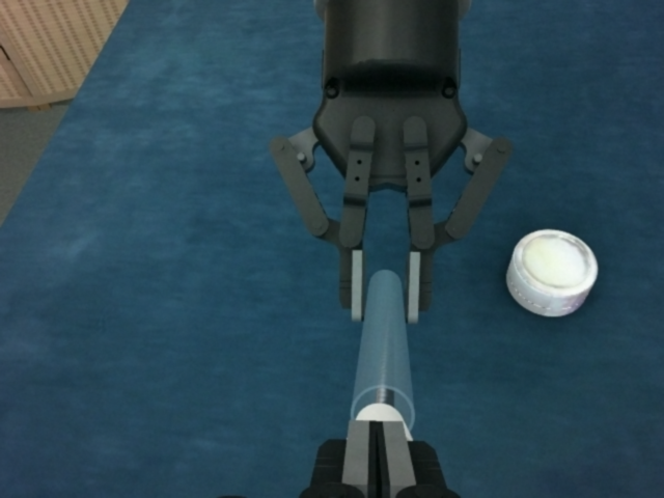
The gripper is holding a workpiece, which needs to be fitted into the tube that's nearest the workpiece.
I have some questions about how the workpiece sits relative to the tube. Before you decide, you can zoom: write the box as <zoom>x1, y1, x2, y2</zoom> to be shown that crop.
<zoom>320, 330, 450, 460</zoom>
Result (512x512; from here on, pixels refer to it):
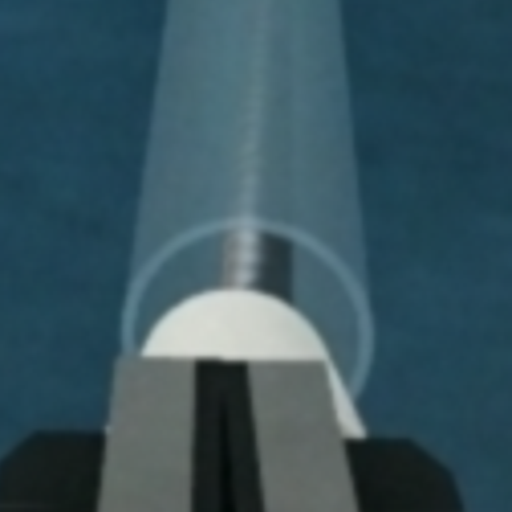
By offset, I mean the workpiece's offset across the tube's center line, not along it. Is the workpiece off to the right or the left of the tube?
It's off to the left.
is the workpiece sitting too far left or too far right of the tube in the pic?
too far left
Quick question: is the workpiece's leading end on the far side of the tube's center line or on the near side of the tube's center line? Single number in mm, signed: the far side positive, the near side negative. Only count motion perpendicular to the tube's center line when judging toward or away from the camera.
-3
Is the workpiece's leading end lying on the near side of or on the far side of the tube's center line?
near side
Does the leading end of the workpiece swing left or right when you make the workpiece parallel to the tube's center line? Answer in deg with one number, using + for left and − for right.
-1
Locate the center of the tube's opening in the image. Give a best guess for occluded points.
(246, 340)
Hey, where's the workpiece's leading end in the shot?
(234, 383)
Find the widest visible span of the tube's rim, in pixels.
222
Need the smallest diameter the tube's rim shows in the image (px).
210
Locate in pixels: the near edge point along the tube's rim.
(248, 232)
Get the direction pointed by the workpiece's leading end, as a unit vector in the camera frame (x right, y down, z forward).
[0.08, -0.07, 0.99]
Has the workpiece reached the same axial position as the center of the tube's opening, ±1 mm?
no
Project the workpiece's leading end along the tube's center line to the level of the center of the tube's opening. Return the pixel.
(236, 304)
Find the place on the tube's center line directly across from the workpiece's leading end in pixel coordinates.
(246, 421)
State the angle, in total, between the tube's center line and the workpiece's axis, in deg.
5
